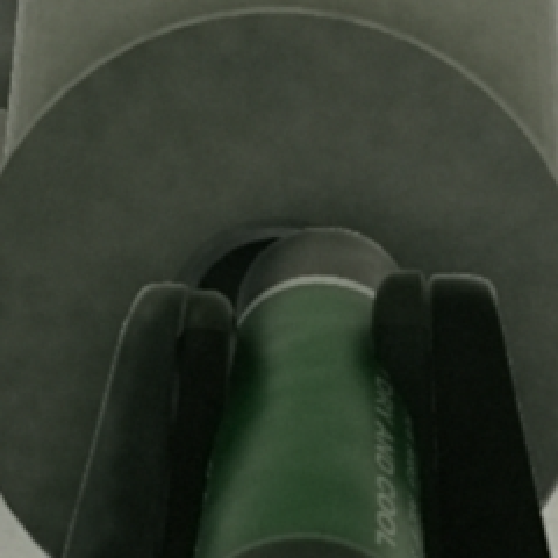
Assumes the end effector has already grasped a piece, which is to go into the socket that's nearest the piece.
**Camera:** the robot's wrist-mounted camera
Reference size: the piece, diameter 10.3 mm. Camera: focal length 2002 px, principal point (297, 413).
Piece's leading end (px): (324, 297)
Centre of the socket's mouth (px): (274, 331)
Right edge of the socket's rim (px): (378, 331)
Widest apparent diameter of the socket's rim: 208 px
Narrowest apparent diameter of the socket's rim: 205 px
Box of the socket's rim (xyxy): [171, 227, 378, 434]
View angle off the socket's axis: 2°
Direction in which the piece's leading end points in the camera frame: [0.03, -0.42, 0.91]

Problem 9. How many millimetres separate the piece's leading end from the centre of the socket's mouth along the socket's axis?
Hard to tell when looking along the axis: roughly 8 to 23 mm. A look from the side would settle it.
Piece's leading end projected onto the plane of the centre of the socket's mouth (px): (327, 304)
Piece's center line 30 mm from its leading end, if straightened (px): (318, 278)

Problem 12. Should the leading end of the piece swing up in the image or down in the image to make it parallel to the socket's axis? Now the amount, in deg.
Down, 23°

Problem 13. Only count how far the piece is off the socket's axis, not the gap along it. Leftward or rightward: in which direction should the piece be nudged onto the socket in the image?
Leftward

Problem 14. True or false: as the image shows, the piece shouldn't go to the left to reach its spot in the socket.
False

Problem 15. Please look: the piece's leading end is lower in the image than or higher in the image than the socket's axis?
Higher

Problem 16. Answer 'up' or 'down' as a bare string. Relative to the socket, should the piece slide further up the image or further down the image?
down
